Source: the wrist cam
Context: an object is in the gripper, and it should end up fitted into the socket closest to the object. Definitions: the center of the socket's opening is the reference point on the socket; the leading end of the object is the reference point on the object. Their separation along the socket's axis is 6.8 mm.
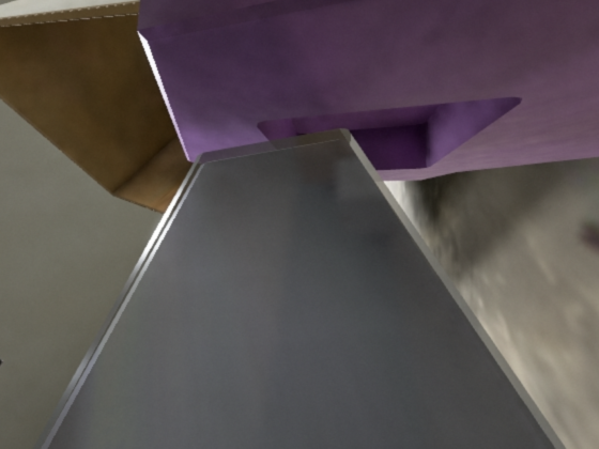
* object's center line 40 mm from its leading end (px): x=300, y=396
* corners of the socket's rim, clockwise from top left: x=252, y=121, x=532, y=94, x=428, y=168, x=297, y=173
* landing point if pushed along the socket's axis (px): x=285, y=151
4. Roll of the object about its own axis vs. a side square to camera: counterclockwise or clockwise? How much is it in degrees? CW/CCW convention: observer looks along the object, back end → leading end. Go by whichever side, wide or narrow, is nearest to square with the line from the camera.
counterclockwise, 9°
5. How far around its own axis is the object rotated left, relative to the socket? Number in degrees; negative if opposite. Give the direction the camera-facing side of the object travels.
-3
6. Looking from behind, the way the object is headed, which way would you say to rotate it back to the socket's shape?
Counterclockwise.
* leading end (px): x=285, y=179
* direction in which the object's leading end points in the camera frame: [-0.06, -0.90, 0.43]
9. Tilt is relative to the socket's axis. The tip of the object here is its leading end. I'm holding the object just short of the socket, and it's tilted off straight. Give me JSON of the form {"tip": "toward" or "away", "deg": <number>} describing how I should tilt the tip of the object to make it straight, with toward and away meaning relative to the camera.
{"tip": "toward", "deg": 16}
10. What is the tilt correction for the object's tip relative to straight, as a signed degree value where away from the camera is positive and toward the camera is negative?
-16°
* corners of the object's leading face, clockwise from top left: x=190, y=153, x=353, y=124, x=347, y=197, x=247, y=210
